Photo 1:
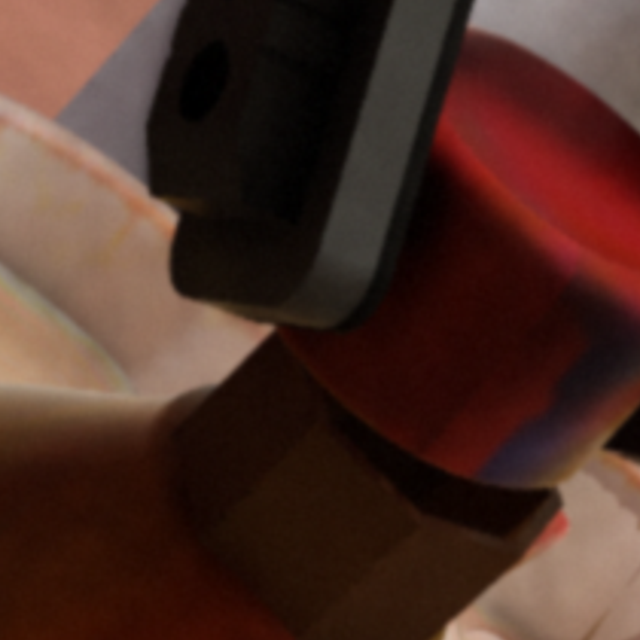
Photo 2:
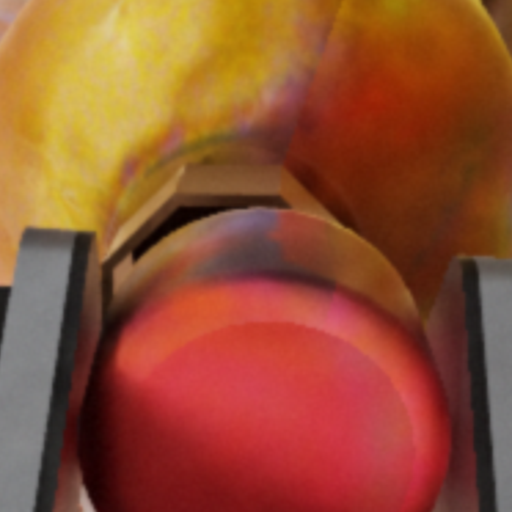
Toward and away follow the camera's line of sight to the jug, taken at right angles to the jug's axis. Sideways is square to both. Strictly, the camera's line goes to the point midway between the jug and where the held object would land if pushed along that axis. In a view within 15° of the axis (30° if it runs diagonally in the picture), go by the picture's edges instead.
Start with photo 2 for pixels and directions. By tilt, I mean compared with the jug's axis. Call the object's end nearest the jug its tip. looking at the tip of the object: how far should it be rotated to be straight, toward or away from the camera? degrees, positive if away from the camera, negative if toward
+4°

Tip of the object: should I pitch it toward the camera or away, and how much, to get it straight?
Away, 4°

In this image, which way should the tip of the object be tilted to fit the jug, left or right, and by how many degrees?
Right, 4 degrees

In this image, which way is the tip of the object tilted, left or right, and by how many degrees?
Left, 4 degrees

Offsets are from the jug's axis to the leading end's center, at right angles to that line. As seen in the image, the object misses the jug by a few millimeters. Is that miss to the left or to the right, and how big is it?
To the right, 4 mm

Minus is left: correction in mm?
-4 mm

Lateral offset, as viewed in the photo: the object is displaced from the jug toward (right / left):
Right

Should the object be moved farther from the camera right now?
No

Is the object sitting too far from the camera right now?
Yes

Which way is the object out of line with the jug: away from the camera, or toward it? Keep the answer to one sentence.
It is out of line away from the camera.
